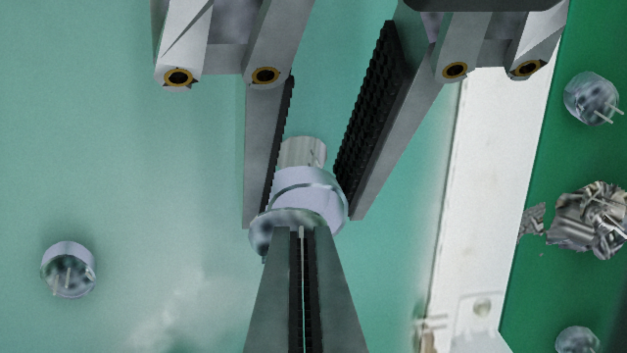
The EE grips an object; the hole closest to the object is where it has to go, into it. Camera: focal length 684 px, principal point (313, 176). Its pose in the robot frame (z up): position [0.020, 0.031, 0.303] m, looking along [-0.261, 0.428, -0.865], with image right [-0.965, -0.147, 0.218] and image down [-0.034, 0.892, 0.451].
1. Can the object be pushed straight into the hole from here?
No. Tilt the object's back end 12.9 deg to the right and 4.4 deg toward the viewer, pivoting on its leading end. Shift the object 7.5 mm to the right and 5.0 mm away from the viewer. Then guide it straight in.

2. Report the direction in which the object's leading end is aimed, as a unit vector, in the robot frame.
[-0.17, -0.16, -0.97]

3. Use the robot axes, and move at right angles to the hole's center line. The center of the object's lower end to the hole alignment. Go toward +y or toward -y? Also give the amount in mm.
1.1 mm +y

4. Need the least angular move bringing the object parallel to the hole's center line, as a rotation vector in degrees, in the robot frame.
[10, -10, 0]

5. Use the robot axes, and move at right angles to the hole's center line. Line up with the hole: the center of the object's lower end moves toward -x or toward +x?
-x

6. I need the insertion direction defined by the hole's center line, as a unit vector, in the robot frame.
[0.00, 0.00, -1.00]
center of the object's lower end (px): (288, 233)
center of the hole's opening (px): (307, 214)
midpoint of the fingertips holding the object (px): (302, 265)

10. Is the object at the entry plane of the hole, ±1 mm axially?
no
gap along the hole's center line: 13.8 mm
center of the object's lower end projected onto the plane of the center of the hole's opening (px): (280, 210)
